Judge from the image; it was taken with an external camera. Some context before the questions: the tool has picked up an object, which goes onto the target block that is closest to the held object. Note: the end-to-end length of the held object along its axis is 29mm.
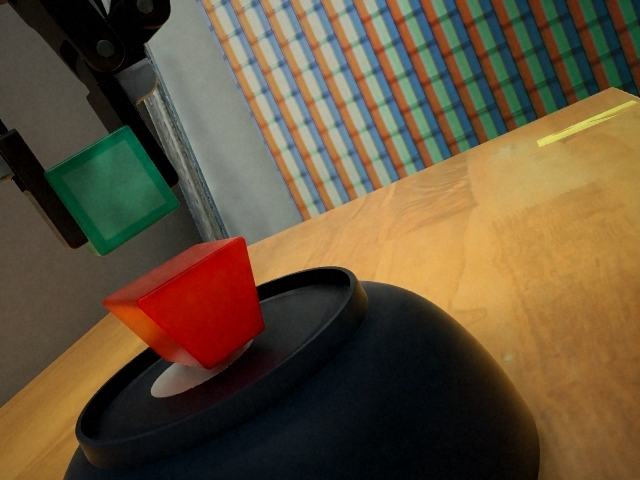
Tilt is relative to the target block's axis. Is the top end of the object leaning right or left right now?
Left
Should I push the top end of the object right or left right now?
Right
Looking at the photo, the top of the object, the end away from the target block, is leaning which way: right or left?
left
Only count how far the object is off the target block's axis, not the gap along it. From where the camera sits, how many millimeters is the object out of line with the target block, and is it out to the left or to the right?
3.7 mm, to the left
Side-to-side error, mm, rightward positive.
-3.7 mm
